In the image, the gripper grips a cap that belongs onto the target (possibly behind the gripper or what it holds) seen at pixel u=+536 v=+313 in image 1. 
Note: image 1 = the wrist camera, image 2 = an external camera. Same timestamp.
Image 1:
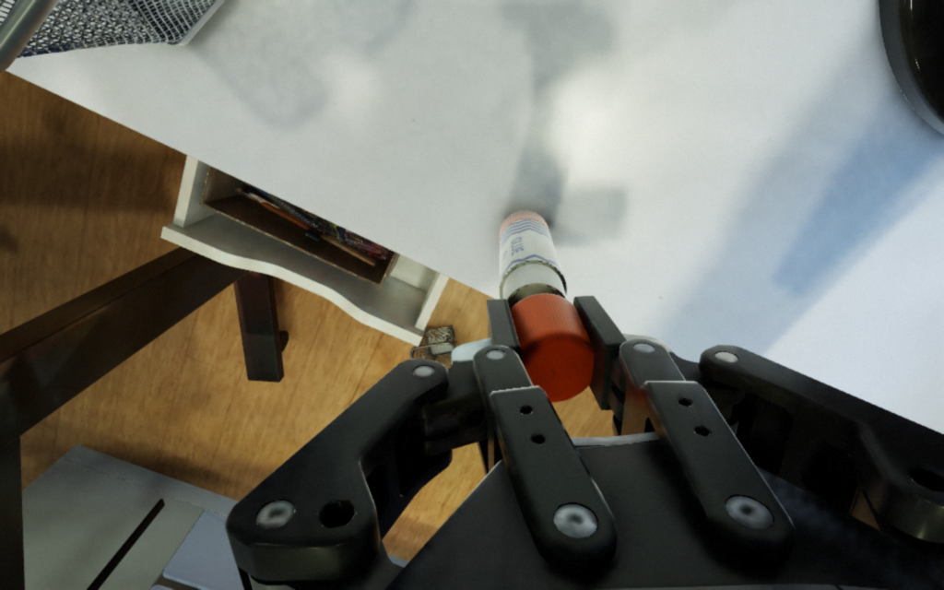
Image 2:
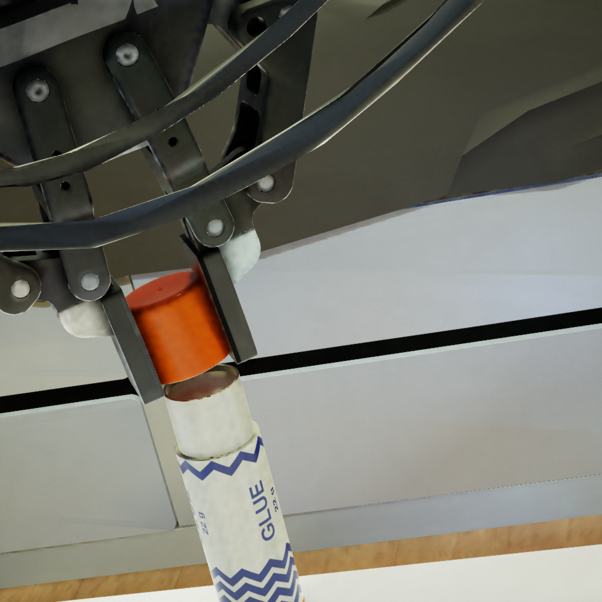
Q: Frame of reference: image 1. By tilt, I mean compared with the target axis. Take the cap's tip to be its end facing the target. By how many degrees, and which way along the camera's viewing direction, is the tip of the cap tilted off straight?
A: 6° toward the camera
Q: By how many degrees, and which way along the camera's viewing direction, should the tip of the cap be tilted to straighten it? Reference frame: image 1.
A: 6° away from the camera
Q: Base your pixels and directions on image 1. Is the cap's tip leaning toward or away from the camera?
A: It's leaning toward the camera.
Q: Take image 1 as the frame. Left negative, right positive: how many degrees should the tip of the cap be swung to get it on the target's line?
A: 5°
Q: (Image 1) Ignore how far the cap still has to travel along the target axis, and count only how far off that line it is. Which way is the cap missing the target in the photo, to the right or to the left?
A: It's missing it to the right.
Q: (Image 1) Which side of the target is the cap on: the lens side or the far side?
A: the far side
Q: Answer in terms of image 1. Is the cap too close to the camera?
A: No.
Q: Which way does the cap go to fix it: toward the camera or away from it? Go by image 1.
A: Toward the camera, 2.4 mm.
